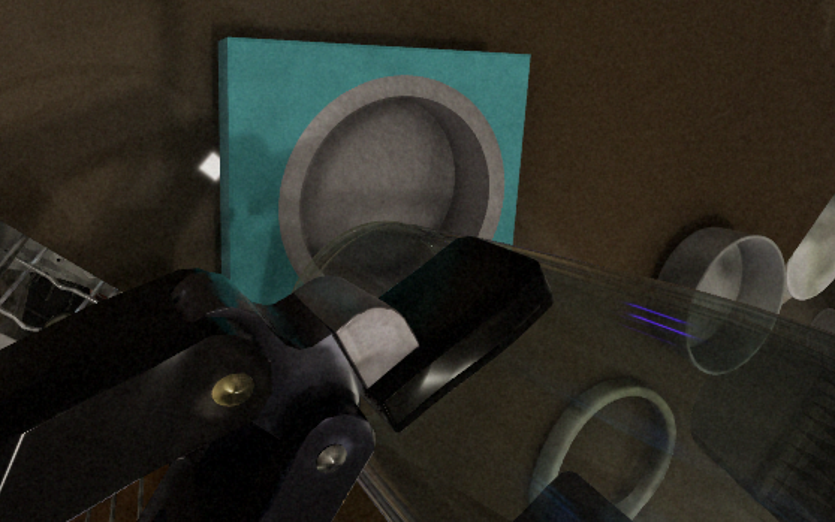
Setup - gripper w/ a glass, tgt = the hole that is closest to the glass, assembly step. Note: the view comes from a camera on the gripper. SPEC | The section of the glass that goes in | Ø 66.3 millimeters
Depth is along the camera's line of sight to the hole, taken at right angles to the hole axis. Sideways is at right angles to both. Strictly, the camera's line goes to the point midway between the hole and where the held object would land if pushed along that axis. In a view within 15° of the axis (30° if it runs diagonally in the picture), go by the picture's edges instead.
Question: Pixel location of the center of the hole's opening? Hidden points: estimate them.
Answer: [401, 201]

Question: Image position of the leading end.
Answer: [374, 321]

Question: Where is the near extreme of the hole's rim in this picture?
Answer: [328, 133]

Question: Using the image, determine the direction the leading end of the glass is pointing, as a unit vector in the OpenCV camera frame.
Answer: [-0.52, -0.06, 0.85]

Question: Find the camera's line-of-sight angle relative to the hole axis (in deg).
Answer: 30 degrees

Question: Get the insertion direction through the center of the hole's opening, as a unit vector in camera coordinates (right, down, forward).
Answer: [-0.36, -0.18, 0.92]

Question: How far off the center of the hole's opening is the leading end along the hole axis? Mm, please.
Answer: 15 mm

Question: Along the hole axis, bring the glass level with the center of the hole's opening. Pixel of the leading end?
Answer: [357, 301]

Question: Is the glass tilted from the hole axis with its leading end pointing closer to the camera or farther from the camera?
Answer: closer

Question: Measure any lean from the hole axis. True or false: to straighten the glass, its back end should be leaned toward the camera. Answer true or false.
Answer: true

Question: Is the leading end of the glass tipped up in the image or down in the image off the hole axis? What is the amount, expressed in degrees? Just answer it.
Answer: down, 11 degrees

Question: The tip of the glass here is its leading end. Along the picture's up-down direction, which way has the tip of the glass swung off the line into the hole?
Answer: Downward
